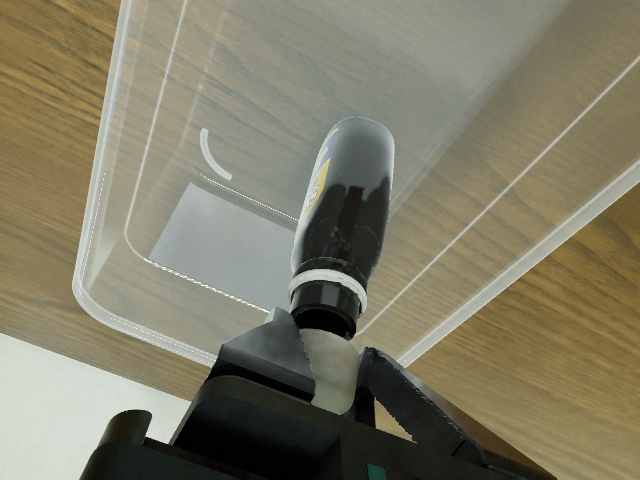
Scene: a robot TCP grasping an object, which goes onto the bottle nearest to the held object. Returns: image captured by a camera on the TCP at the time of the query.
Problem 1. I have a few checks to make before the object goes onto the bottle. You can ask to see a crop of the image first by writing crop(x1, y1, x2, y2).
crop(250, 250, 400, 400)
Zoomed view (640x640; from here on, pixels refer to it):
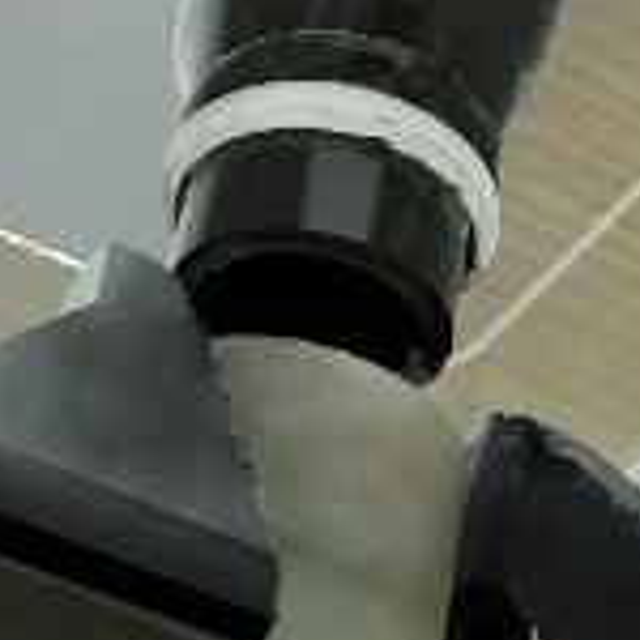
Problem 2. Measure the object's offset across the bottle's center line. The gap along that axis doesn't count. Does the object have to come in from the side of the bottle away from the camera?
Yes
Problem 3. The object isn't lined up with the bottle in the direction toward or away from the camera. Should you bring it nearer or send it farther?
Nearer
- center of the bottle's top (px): [306, 328]
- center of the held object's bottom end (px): [285, 447]
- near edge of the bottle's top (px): [323, 236]
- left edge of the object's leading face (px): [104, 410]
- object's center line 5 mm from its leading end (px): [274, 501]
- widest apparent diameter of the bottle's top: 297 px
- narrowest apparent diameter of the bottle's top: 176 px
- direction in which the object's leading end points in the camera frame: [0.16, -0.68, 0.72]
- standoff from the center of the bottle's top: 9.6 mm
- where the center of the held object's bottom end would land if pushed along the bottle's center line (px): [303, 349]
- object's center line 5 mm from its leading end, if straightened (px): [275, 501]
